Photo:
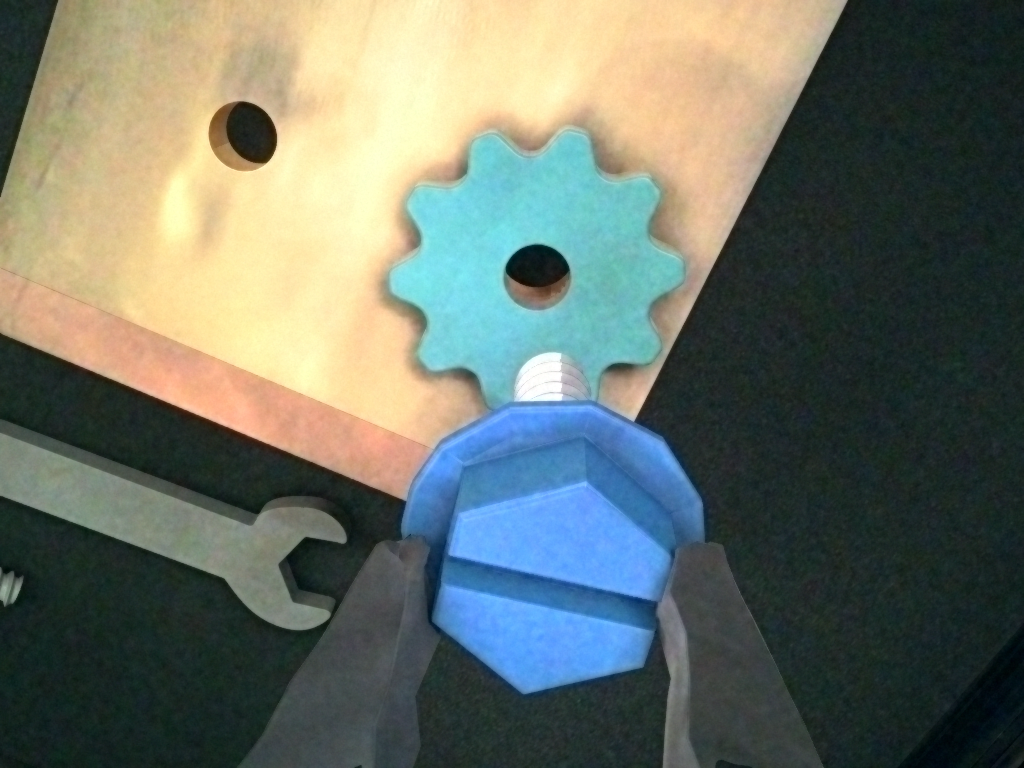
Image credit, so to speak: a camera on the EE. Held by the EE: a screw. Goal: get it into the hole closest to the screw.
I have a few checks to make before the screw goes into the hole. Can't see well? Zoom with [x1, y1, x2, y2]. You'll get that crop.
[390, 220, 760, 590]
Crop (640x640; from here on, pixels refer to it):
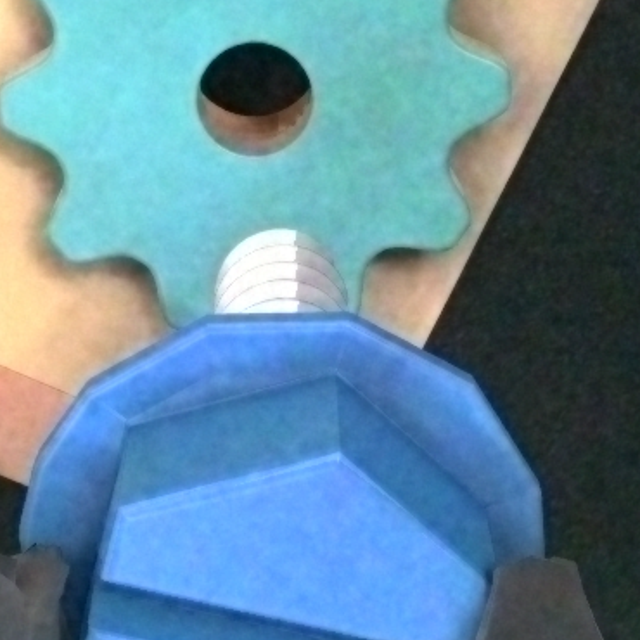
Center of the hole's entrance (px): [254, 100]
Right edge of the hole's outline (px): [313, 100]
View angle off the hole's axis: 13 degrees
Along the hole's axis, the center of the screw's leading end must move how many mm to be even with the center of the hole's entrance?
Can't tell exactly from nearly end-on: roughly 19 to 40 mm. A side view would help.
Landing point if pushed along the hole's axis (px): [277, 184]
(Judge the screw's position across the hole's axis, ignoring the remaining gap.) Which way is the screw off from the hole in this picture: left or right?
right
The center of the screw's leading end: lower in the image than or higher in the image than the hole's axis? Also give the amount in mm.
Lower, 9 mm
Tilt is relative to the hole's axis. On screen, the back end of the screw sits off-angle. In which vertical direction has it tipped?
Down
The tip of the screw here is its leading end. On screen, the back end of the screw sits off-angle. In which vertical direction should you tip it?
Up
